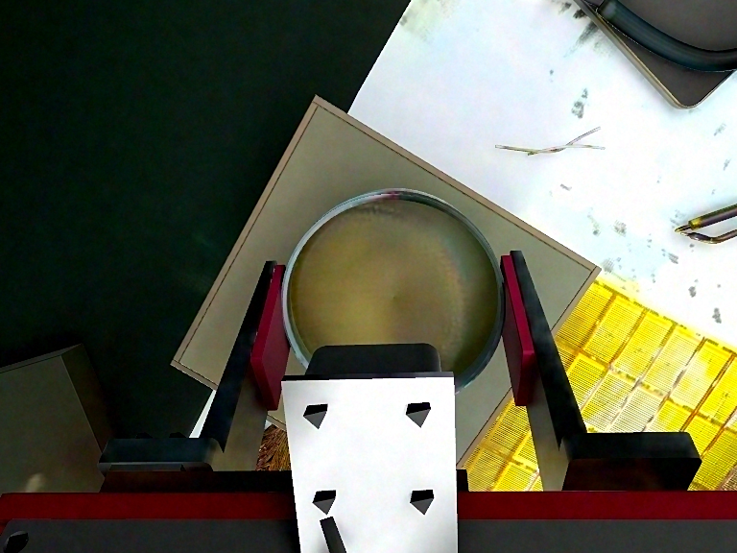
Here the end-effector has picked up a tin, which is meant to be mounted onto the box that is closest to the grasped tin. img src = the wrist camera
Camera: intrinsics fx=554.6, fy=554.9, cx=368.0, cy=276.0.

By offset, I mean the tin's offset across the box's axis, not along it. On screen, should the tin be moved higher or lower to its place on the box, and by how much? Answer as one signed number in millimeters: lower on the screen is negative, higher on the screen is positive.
-21 mm
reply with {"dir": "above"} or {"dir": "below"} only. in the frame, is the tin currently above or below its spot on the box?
{"dir": "above"}
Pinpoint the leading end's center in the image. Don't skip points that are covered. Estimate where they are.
(394, 286)
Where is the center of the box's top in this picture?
(375, 319)
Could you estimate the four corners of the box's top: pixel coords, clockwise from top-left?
(314, 92), (604, 268), (428, 516), (168, 364)
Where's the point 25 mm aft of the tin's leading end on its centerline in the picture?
(392, 304)
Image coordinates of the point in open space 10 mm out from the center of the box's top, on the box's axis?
(374, 325)
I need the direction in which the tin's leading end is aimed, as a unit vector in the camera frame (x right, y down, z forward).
[0.08, -0.21, 0.97]
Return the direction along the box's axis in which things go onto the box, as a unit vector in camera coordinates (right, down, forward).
[0.08, -0.19, 0.98]
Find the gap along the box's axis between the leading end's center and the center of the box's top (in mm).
33 mm
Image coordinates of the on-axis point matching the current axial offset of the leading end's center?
(370, 342)
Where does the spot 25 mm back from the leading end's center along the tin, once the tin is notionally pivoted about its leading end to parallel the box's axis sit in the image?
(392, 302)
